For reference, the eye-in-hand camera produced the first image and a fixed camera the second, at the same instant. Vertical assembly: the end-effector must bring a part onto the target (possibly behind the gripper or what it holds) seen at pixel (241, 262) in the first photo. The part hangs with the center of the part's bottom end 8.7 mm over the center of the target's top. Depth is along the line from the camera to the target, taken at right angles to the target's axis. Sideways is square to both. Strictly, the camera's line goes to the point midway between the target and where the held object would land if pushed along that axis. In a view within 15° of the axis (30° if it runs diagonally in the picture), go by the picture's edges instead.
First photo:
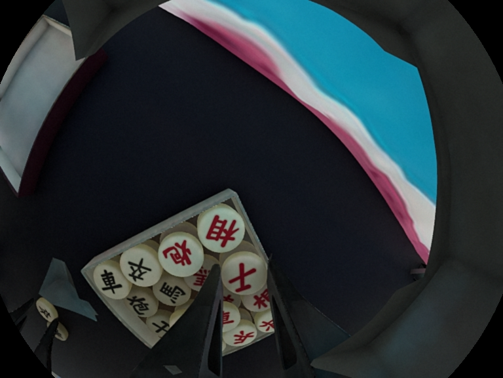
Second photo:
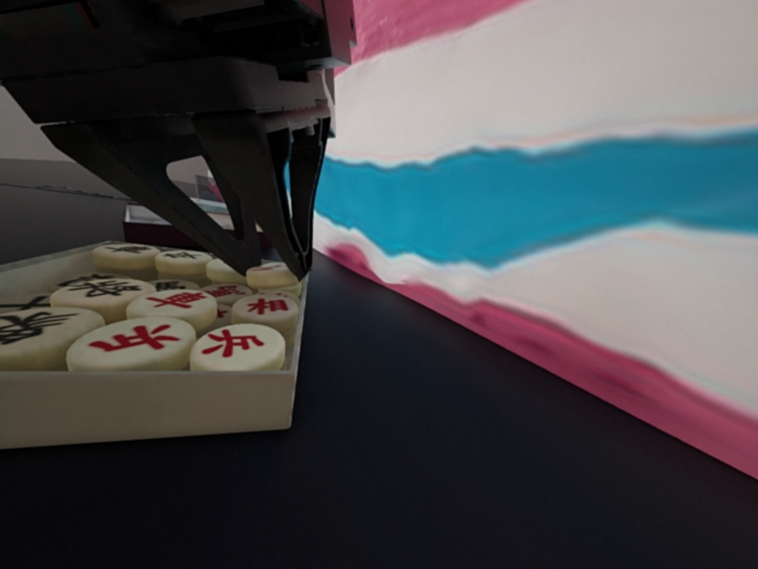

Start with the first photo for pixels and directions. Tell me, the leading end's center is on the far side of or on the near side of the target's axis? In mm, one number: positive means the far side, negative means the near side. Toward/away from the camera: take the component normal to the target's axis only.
0
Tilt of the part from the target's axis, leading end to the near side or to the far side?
far side
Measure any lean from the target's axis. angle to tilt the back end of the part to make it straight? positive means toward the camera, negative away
-8°
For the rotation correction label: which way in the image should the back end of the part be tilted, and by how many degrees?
Right, 11°
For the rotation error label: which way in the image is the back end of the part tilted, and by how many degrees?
Left, 11°
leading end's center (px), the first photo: (243, 270)
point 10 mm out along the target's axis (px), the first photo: (245, 270)
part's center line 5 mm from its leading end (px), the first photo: (244, 274)
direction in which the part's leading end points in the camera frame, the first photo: [-0.06, -0.04, 1.00]
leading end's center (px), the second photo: (275, 283)
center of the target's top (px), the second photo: (275, 298)
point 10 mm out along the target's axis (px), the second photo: (276, 281)
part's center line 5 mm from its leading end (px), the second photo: (274, 274)
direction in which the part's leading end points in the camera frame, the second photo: [0.01, 0.97, 0.22]
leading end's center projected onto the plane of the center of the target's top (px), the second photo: (274, 298)
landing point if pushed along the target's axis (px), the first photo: (240, 263)
